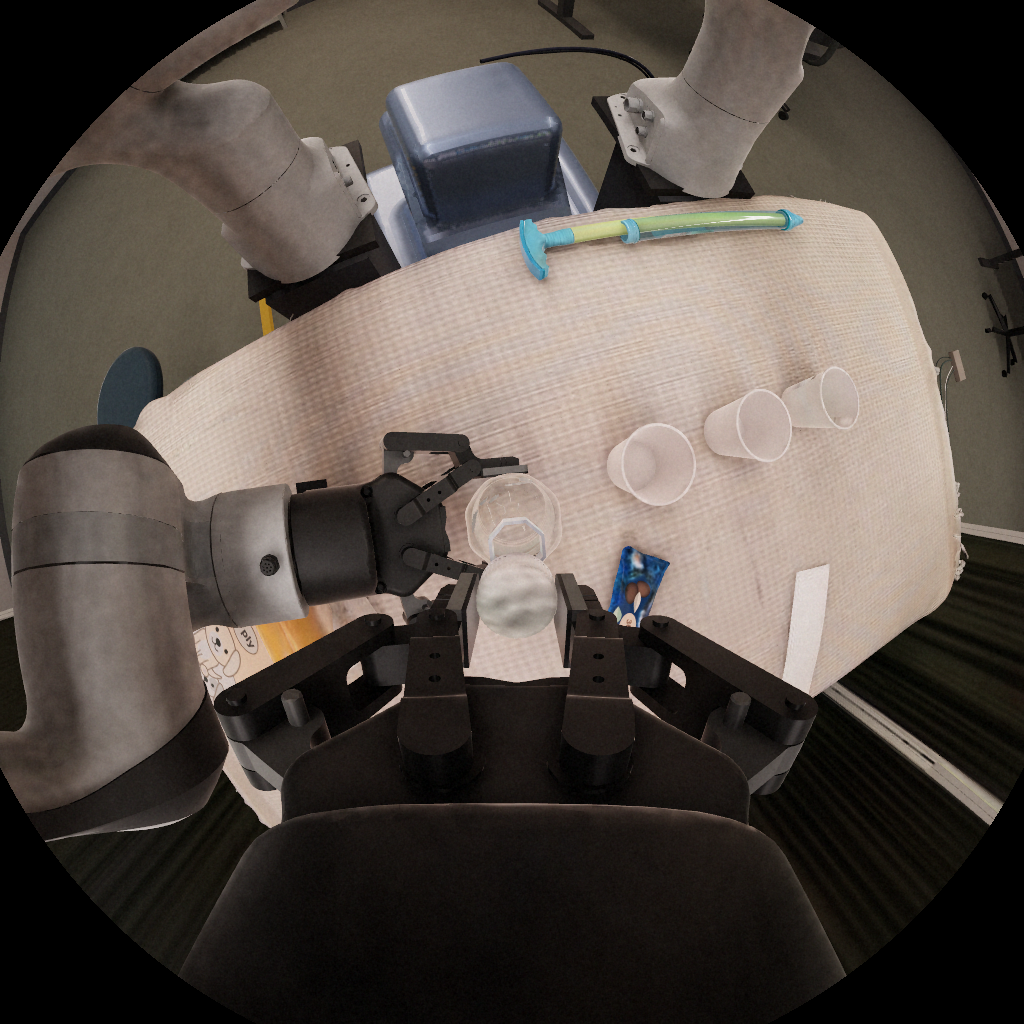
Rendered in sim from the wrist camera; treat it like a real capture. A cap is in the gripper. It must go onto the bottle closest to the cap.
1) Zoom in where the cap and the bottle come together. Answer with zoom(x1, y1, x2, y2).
zoom(420, 520, 590, 690)
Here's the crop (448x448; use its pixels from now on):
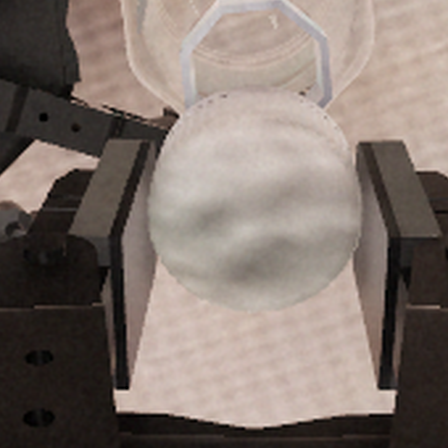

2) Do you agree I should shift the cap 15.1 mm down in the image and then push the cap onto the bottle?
No. That move goes the wrong way. Swing the cap's tail end 5.1° up in the image, pivoting on its leading end. Move the cap 15.1 mm up in the image. Then slide it straight on.

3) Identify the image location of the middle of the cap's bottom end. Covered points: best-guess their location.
(255, 179)

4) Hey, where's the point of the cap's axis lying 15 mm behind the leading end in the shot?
(255, 216)

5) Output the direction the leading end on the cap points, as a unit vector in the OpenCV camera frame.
[0.02, -0.18, 0.98]

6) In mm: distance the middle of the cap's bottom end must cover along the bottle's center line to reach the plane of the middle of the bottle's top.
Hard to tell when looking along the axis: roughly 0 to 16 mm. A look from the side would help.

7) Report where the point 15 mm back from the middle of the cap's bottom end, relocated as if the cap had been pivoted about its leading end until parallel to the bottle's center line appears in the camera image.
(257, 208)

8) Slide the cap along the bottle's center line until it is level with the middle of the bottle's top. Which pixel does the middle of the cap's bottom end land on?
(254, 164)

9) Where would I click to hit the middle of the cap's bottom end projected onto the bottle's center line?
(257, 86)
